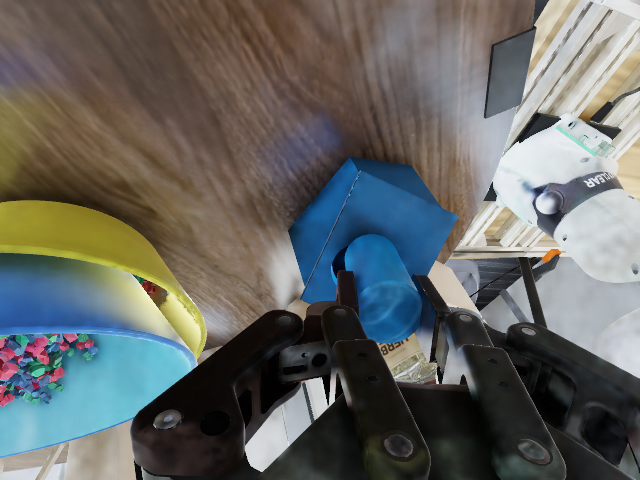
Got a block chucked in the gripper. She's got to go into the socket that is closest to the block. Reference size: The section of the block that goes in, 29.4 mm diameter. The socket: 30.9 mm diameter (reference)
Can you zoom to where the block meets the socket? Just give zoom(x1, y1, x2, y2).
zoom(300, 200, 450, 350)
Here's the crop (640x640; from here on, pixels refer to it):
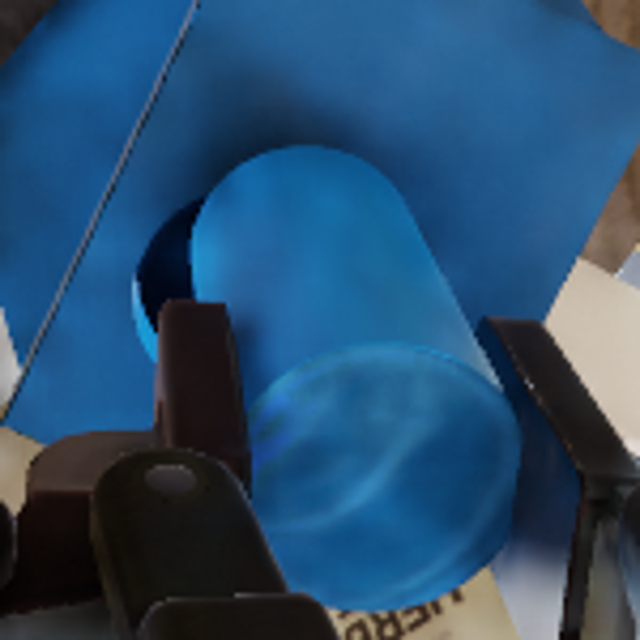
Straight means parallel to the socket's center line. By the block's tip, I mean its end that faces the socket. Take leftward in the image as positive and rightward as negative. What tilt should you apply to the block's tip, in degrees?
-3°
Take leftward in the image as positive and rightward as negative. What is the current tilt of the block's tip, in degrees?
3°
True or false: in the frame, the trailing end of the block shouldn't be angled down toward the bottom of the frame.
True
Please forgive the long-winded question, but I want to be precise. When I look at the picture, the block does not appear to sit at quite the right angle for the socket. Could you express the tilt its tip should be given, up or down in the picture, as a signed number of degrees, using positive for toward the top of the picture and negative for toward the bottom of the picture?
-11°
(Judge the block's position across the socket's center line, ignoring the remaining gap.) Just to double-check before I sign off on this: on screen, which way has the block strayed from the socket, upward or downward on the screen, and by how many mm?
Upward, 8.0 mm
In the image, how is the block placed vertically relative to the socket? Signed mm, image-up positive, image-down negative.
+8.0 mm
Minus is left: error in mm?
6.9 mm
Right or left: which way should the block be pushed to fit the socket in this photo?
It should be pushed to the left.
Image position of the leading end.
(301,250)
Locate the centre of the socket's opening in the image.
(246,299)
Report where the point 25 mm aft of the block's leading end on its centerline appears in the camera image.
(326,329)
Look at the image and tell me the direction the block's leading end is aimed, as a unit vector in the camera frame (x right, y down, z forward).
[0.01, -0.32, 0.95]
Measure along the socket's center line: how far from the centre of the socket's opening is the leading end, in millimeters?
Hard to tell when looking along the axis: roughly 0 to 11 mm. A side view would help.
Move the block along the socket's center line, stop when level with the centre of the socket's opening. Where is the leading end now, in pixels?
(298,242)
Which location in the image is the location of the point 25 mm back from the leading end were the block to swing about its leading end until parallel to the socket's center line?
(318,291)
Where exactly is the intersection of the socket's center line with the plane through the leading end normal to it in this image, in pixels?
(248,308)
